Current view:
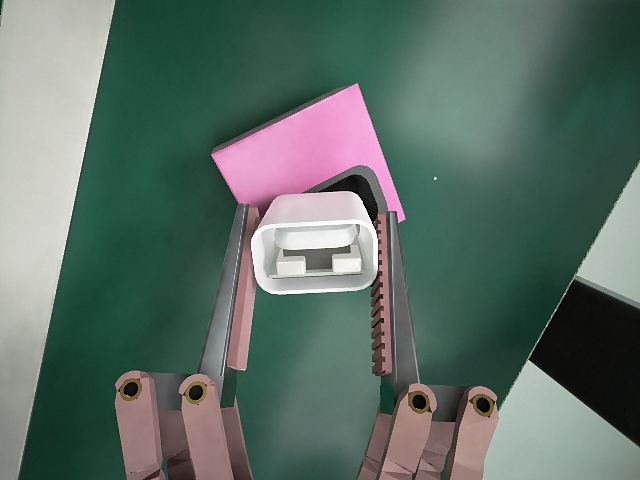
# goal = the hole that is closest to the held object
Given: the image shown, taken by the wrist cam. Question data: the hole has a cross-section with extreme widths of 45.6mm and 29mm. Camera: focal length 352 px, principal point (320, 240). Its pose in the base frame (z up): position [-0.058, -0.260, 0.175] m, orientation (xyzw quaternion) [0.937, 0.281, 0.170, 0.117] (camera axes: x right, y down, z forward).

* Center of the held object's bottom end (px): (317, 219)
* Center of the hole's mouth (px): (333, 215)
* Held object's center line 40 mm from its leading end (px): (315, 252)
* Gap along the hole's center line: 7.9 mm
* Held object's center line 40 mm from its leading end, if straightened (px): (343, 247)
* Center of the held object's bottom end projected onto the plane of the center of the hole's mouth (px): (313, 215)
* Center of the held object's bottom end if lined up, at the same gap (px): (338, 219)
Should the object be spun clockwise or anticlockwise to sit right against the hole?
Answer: anticlockwise
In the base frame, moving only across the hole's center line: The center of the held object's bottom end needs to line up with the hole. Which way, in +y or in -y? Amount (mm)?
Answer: +y, 5.6 mm
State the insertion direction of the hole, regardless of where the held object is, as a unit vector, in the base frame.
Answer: [0.00, 0.00, -1.00]
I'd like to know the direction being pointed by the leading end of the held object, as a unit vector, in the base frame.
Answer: [0.19, 0.18, -0.96]
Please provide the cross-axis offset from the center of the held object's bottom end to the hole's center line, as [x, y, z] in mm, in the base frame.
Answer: [9.0, 5.6, 0.0]
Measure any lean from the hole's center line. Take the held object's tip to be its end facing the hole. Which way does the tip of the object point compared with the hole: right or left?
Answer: Right
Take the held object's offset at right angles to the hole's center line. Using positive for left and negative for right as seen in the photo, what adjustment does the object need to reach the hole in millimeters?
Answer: -10.6 mm
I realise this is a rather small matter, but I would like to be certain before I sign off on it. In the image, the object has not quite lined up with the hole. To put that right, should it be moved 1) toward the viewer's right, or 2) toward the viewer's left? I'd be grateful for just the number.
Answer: 1
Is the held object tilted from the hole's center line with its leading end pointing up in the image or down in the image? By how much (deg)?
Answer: Up, 2°
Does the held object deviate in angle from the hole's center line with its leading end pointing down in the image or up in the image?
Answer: Up
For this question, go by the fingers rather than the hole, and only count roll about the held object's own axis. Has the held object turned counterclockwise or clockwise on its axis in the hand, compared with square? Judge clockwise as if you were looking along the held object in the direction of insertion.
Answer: Counterclockwise
